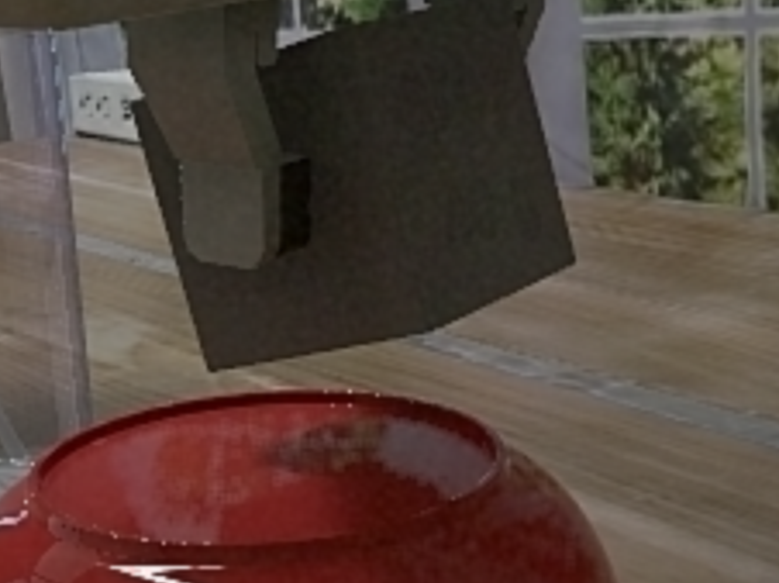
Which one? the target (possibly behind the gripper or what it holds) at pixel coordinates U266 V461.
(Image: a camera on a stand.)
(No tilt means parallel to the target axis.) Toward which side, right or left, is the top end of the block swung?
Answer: left

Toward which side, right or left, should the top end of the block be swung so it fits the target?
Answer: right

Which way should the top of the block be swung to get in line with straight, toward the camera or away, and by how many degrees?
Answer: Toward the camera, 8°

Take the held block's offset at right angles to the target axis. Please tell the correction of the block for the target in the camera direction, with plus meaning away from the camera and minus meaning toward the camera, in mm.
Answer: -13.5 mm

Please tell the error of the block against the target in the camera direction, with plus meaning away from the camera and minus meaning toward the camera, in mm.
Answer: +13.5 mm

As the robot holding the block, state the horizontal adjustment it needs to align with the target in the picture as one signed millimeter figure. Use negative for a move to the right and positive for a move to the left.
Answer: +25.9 mm

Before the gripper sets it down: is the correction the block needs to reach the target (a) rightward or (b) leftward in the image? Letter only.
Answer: b

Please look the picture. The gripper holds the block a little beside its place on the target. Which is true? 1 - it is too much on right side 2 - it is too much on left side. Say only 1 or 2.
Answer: 1
